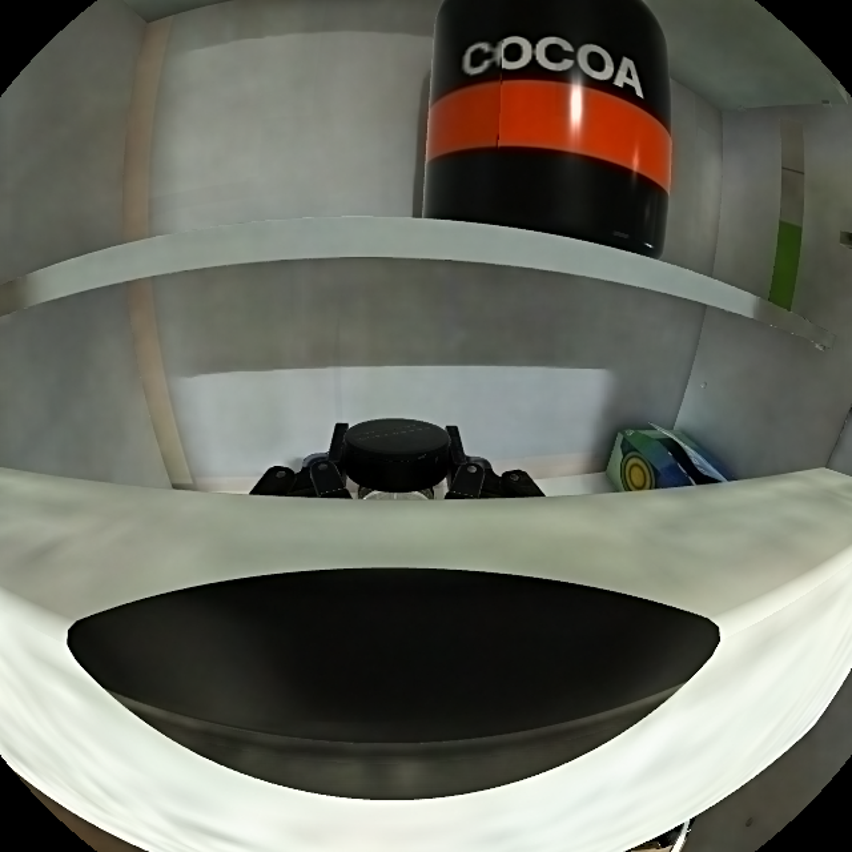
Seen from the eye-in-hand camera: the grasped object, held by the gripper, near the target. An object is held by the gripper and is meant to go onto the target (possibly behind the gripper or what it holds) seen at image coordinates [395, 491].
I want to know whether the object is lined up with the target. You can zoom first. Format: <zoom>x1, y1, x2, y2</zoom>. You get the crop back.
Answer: <zoom>290, 410, 490, 610</zoom>
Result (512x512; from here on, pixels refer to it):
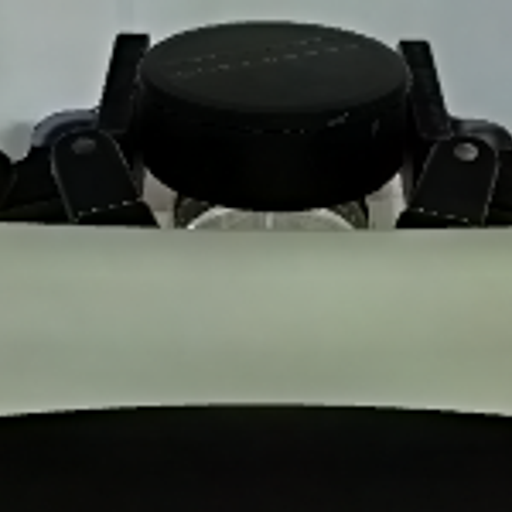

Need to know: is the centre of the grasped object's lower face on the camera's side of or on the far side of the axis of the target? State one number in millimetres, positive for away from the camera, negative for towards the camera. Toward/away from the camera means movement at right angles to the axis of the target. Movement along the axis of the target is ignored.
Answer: -13.8

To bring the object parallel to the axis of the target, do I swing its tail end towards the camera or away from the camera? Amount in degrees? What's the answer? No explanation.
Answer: 9 deg towards

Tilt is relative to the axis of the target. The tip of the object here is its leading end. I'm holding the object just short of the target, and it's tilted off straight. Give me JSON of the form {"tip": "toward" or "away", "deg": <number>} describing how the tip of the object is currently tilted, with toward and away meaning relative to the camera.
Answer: {"tip": "toward", "deg": 9}

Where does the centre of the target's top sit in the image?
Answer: (271, 209)

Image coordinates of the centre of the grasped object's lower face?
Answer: (272, 148)

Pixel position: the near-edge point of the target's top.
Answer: (270, 279)

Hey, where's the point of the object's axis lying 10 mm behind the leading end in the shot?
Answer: (273, 104)

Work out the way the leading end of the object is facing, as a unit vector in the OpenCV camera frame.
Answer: [-0.05, 0.95, 0.32]

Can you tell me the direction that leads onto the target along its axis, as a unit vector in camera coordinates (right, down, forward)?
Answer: [-0.05, 0.89, 0.46]

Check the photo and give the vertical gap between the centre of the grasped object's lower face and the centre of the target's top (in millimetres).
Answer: 26.6

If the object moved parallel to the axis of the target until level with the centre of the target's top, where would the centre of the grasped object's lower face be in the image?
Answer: (271, 247)
